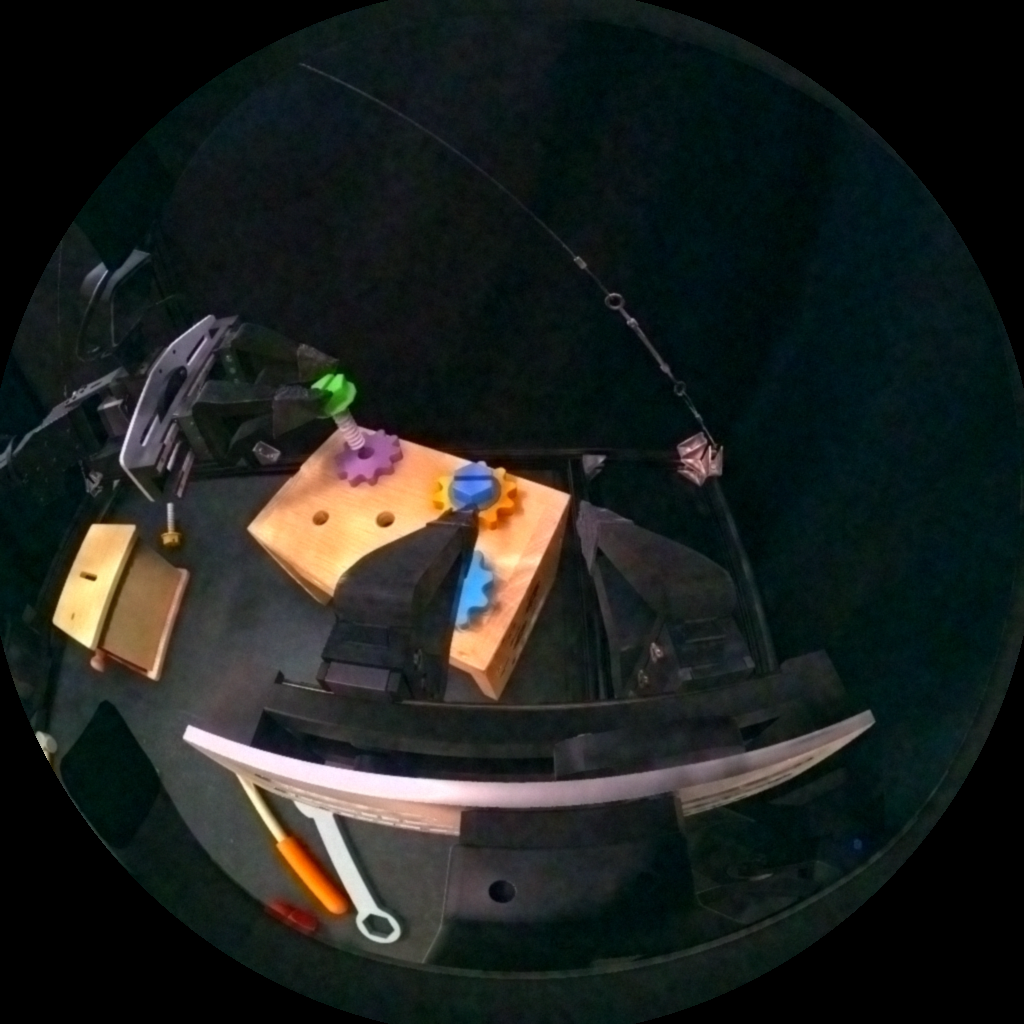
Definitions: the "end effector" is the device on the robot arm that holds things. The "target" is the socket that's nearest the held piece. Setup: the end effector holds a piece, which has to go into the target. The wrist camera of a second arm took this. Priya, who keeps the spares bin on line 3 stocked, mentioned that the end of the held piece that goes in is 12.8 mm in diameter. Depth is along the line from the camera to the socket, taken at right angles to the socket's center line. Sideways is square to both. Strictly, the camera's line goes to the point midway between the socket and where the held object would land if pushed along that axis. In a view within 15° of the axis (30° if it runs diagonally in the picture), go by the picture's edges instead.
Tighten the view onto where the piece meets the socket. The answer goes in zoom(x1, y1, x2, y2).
zoom(320, 400, 420, 500)
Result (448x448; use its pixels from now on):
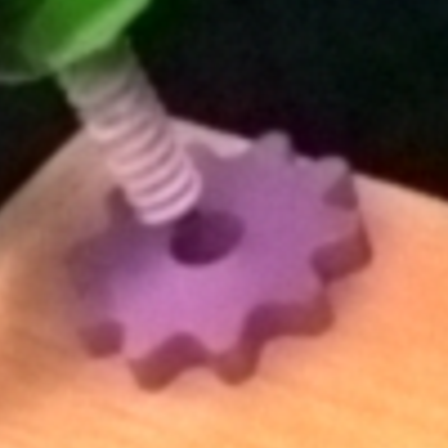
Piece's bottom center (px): (169, 205)
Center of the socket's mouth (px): (207, 237)
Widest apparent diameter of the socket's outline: 79 px
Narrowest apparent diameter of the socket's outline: 49 px
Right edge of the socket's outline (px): (243, 221)
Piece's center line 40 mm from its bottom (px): (73, 34)
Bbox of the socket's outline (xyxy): [169, 210, 244, 265]
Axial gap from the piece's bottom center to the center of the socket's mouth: 5.2 mm
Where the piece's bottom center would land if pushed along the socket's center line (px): (178, 227)
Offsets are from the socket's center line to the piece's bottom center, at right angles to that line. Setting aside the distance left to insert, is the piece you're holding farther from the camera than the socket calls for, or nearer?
Farther
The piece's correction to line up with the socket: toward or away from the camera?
Toward
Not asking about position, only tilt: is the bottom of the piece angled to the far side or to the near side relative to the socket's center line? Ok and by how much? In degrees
Far side, 3 degrees
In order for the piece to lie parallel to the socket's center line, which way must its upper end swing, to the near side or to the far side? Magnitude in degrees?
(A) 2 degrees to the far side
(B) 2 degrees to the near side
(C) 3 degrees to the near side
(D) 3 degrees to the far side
D
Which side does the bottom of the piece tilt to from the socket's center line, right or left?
Right
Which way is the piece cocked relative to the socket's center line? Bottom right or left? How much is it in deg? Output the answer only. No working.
Right, 6 degrees
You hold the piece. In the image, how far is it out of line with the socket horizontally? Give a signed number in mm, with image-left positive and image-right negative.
+3.8 mm
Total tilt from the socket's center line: 7 degrees
